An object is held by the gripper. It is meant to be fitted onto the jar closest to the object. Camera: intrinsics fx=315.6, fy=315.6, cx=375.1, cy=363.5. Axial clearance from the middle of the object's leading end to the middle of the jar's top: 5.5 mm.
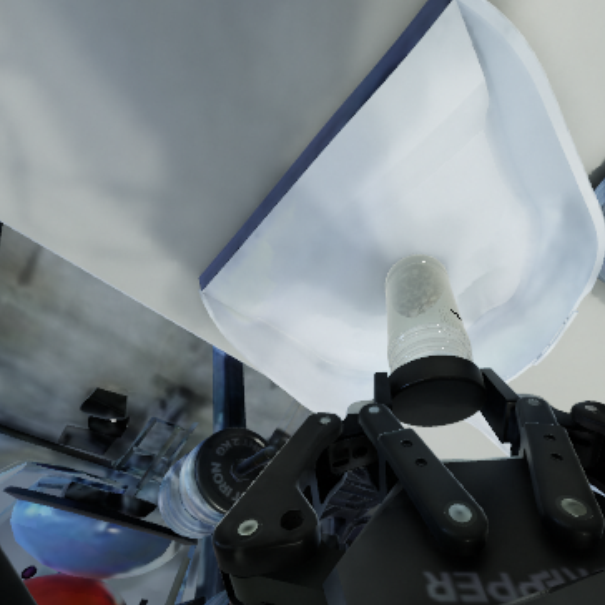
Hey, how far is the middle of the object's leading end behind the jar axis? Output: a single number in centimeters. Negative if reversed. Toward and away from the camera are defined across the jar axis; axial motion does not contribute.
-0.08
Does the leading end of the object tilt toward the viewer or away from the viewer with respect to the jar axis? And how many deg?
Toward, 10 degrees
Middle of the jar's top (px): [432, 377]
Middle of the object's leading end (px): [432, 384]
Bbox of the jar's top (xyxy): [393, 346, 473, 403]
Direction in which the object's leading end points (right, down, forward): [-0.03, -0.80, 0.60]
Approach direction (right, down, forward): [0.01, -0.68, 0.73]
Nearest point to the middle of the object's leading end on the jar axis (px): [434, 384]
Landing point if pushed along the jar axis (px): [431, 376]
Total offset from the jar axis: 0.10 cm
